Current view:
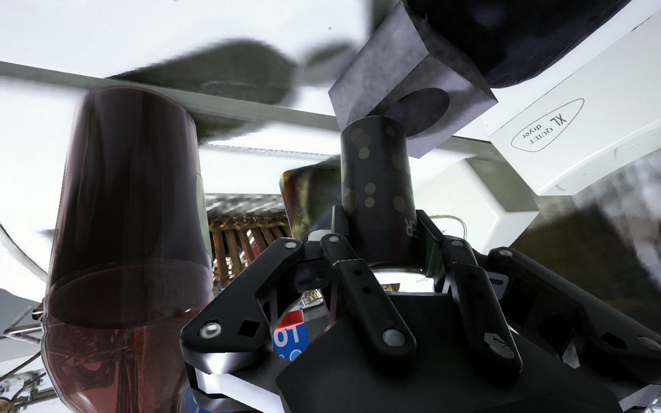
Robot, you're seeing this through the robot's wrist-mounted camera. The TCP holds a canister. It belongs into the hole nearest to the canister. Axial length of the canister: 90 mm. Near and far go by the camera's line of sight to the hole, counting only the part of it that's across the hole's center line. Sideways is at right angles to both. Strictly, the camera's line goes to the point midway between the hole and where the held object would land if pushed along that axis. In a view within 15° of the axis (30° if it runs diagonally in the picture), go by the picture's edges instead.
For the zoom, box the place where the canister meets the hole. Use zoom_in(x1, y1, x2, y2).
zoom_in(230, 20, 510, 300)
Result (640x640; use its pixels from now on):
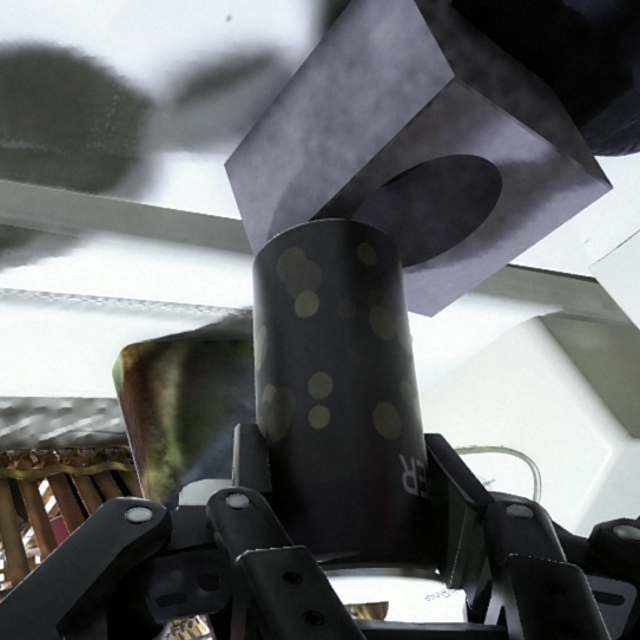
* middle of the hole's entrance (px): (422, 218)
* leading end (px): (324, 262)
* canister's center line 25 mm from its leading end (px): (332, 342)
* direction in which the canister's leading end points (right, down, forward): [-0.04, -0.93, 0.35]
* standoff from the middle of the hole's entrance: 5.7 mm
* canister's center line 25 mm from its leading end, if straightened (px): (353, 337)
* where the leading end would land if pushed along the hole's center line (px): (318, 246)

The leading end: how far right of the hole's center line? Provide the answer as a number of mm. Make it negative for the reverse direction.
-28.7

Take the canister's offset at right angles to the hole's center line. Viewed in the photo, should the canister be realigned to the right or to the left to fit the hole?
Right

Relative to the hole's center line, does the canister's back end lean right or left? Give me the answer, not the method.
left

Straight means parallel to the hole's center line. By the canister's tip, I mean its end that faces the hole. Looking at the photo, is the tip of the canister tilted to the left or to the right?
To the right.
